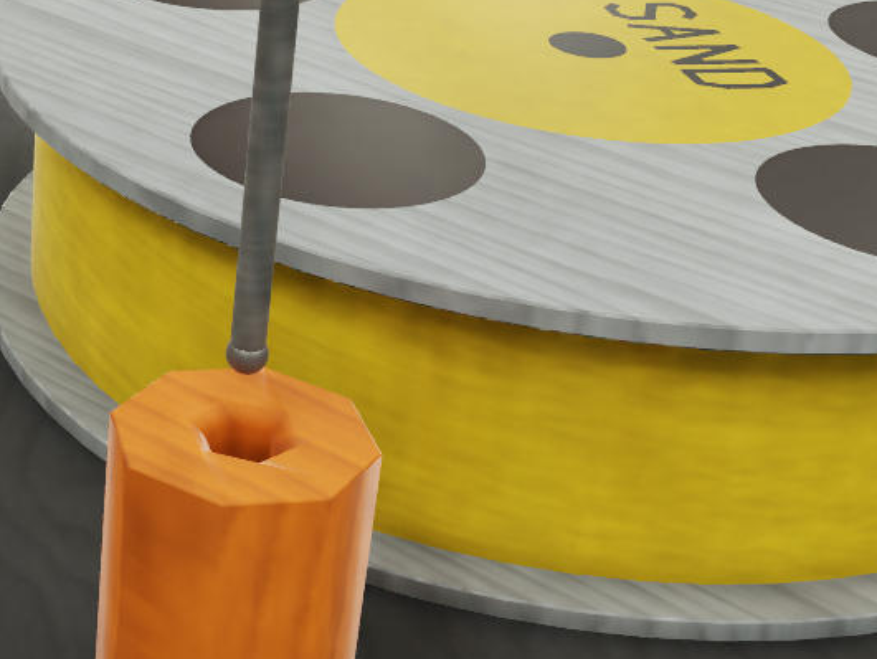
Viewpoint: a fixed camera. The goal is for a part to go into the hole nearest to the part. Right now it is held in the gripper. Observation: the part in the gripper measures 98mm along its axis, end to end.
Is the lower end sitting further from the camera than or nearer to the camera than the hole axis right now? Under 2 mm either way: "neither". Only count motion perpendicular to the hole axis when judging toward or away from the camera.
neither
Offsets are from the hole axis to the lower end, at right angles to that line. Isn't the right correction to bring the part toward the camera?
No
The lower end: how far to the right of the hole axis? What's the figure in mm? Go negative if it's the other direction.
0
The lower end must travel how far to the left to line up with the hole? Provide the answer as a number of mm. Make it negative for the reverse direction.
0
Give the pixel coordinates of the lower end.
(245, 371)
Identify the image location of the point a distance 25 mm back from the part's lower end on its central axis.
(271, 92)
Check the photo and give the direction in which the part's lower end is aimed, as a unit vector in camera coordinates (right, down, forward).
[-0.05, 0.89, 0.46]
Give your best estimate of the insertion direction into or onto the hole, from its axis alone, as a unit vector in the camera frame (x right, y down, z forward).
[-0.05, 0.89, 0.46]
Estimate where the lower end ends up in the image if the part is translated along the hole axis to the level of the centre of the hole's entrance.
(239, 439)
